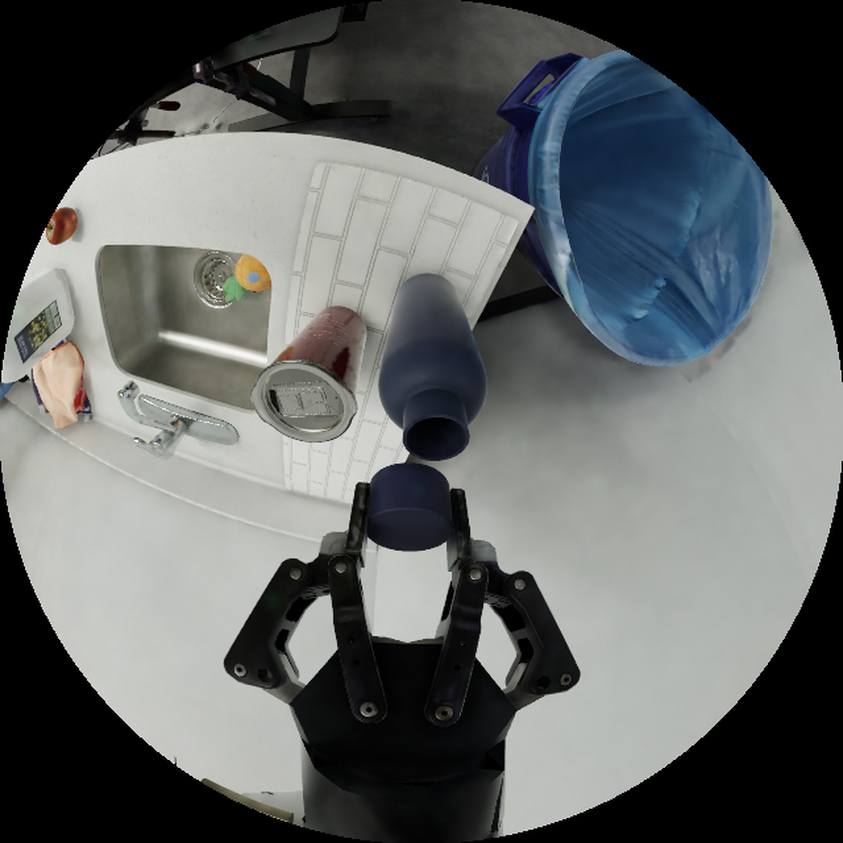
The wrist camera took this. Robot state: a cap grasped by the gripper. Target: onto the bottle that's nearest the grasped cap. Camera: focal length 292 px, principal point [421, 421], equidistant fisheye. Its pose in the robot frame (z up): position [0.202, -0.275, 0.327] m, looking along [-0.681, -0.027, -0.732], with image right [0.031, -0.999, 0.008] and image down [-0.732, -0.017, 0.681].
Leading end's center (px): [409, 488]
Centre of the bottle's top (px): [436, 439]
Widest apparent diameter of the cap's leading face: 80 px
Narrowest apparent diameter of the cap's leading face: 49 px
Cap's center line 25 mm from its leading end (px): [408, 529]
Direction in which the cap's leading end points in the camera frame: [-0.01, -0.63, 0.78]
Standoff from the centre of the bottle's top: 21.2 mm
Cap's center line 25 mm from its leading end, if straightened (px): [408, 530]
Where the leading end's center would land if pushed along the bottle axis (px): [410, 458]
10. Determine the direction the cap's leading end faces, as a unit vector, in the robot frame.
[-0.07, 0.00, -1.00]
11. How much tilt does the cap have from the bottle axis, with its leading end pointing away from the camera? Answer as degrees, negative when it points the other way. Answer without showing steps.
4
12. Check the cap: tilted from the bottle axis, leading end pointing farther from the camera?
Yes
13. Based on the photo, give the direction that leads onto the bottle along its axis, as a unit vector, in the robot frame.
[0.00, 0.00, -1.00]
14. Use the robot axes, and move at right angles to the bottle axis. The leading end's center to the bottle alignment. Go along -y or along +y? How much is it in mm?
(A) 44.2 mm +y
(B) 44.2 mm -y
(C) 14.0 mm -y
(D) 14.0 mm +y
C
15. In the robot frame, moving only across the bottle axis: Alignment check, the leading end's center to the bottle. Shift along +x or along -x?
+x
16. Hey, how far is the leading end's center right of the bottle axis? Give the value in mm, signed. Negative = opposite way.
-14.6
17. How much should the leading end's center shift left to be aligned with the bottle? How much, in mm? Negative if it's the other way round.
-14.6
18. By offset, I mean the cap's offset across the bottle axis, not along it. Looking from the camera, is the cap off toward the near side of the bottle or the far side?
Far side
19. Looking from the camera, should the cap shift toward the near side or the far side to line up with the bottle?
Near side
